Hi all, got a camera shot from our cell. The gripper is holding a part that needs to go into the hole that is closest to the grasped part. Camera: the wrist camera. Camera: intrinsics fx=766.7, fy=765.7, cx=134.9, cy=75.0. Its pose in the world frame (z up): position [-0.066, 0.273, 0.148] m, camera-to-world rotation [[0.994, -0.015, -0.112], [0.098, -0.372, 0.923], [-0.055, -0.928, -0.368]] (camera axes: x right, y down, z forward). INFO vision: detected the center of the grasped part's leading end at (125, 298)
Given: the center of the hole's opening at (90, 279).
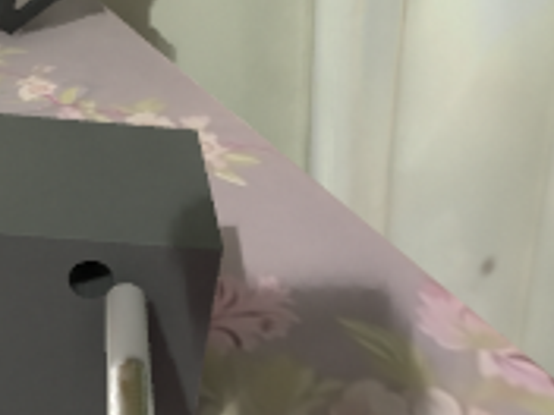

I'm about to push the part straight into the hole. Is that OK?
No. Swing the part's rear end 4 degrees to the near side, pivoting on its leading end. Move the part 7.3 mm left. Then guide it straight in.
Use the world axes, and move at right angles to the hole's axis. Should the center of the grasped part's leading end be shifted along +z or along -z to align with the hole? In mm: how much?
+z, 0.8 mm
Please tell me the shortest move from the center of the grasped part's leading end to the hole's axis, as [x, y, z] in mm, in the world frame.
[-7.2, -0.9, 0.8]
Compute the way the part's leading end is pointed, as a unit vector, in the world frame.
[-0.13, 0.99, 0.07]
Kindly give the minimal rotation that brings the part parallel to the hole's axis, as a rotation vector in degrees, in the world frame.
[-4, 0, -1]
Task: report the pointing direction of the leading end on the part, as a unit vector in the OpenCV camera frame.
[-0.04, -0.43, 0.90]
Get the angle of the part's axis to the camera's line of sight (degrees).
42 degrees
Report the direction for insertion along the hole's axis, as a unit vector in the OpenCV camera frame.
[-0.02, -0.37, 0.93]
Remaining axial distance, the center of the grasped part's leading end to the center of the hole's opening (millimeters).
5.8 mm
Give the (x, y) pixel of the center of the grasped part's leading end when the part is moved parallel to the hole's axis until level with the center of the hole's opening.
(125, 280)
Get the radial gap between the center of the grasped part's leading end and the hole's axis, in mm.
7.3 mm
